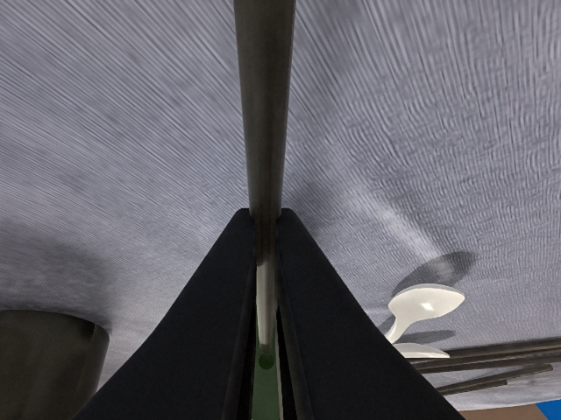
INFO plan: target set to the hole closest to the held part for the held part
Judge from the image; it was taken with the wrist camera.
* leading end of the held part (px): (265, 347)
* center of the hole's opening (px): (266, 361)
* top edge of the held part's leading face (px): (265, 341)
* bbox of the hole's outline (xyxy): [258, 353, 274, 369]
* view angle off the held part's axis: 14°
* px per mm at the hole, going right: 2.6
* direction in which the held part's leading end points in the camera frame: [-0.03, 0.59, 0.81]

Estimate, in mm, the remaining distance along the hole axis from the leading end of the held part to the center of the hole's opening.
Hard to tell from nearly end-on: about 0 to 14 mm. A side view would help.
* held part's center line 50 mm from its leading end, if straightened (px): (268, 291)
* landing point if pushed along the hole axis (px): (265, 349)

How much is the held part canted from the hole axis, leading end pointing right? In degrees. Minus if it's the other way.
1

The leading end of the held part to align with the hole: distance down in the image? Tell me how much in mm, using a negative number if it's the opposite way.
4

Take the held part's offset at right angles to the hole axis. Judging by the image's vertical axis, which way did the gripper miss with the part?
Up

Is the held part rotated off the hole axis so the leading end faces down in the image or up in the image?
up

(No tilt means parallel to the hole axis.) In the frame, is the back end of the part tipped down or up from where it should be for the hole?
down
